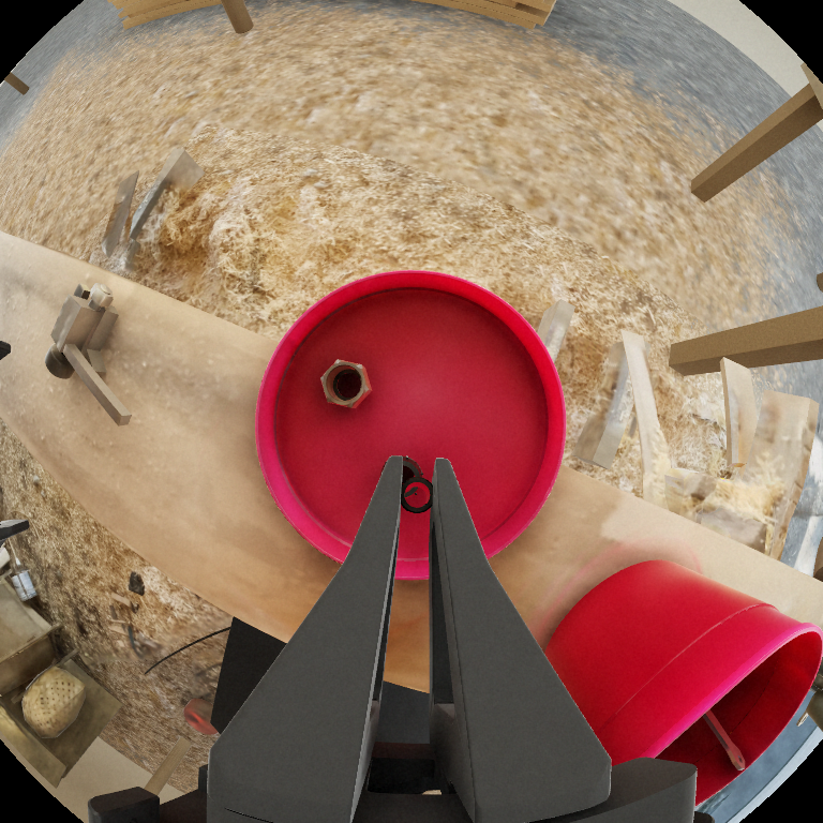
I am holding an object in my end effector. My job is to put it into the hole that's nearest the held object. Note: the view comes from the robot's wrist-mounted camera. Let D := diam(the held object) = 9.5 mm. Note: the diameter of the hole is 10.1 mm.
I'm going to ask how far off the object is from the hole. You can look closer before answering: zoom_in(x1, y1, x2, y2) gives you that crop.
zoom_in(380, 470, 490, 580)
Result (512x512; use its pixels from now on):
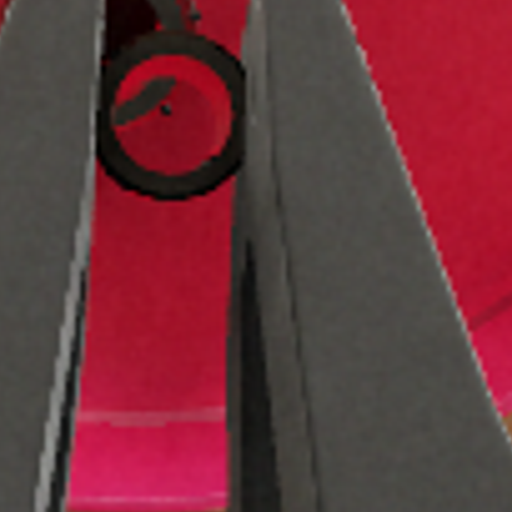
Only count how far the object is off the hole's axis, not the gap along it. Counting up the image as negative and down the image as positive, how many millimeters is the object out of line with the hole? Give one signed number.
+1.5 mm
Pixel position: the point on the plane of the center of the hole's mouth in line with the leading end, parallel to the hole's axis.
(163, 61)
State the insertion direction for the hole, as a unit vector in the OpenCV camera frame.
[0.01, -0.01, 1.00]
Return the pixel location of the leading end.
(165, 127)
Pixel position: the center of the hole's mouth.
(96, 42)
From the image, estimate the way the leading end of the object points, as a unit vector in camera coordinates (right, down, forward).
[-0.02, 0.28, 0.96]
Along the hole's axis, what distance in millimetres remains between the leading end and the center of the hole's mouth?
Unclear when looking along the axis: about 9 to 23 mm. A side view would help.
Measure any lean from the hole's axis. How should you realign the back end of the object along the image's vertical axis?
Tilt it down
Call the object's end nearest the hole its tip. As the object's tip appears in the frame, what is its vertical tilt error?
Tip tilted down
